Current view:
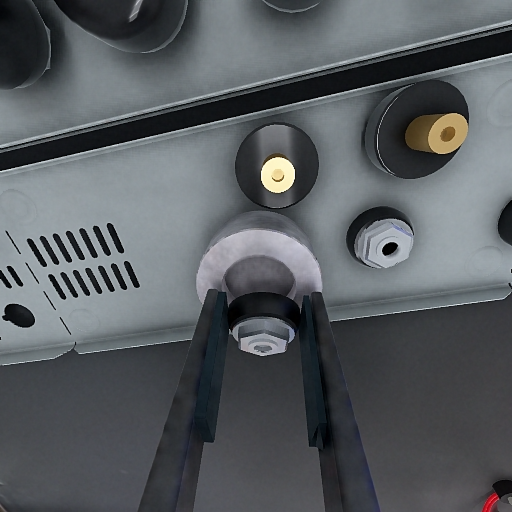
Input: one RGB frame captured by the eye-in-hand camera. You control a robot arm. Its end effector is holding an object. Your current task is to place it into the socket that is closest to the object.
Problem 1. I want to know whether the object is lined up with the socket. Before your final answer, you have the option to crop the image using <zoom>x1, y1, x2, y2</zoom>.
<zoom>170, 190, 340, 360</zoom>
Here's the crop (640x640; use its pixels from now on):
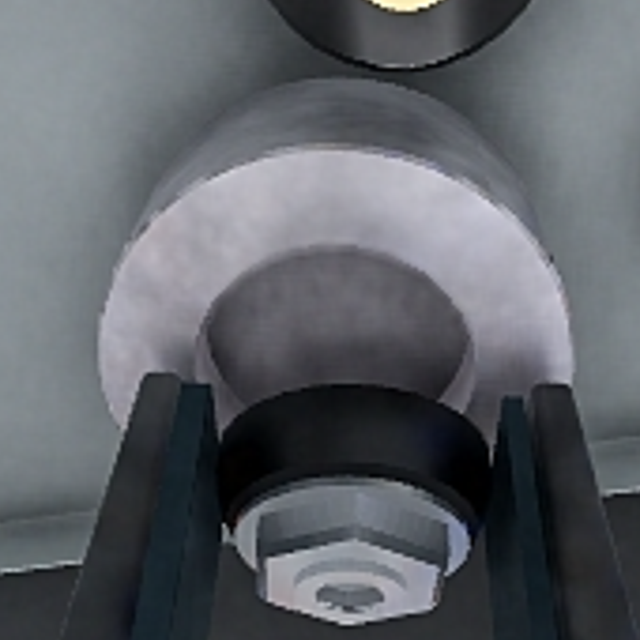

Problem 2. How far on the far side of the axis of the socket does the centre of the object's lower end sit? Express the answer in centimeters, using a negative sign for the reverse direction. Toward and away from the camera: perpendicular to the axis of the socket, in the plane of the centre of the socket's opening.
0.61

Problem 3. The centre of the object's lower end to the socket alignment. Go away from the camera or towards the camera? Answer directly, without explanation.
Towards

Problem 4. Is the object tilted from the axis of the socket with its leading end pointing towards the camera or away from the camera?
Towards

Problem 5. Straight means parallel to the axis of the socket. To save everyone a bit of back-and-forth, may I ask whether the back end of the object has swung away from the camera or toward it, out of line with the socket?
Away

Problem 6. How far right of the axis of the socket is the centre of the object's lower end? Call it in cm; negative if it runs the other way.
0.26

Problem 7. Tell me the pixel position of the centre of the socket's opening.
(333, 371)

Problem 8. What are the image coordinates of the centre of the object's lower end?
(353, 463)

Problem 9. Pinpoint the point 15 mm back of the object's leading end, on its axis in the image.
(350, 596)

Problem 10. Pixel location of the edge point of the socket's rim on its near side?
(338, 244)

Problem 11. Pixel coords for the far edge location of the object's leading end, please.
(349, 529)

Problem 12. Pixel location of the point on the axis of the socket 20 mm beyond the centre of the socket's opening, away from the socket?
(326, 483)

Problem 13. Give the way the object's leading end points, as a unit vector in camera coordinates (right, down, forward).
[0.04, -0.73, 0.68]

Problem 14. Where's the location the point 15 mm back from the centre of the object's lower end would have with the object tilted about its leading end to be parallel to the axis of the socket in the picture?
(350, 561)

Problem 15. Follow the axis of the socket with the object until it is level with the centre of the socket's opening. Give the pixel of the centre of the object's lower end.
(354, 417)

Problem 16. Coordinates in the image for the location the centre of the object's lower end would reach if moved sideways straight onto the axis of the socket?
(331, 415)

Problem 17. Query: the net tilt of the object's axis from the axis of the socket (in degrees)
21 degrees
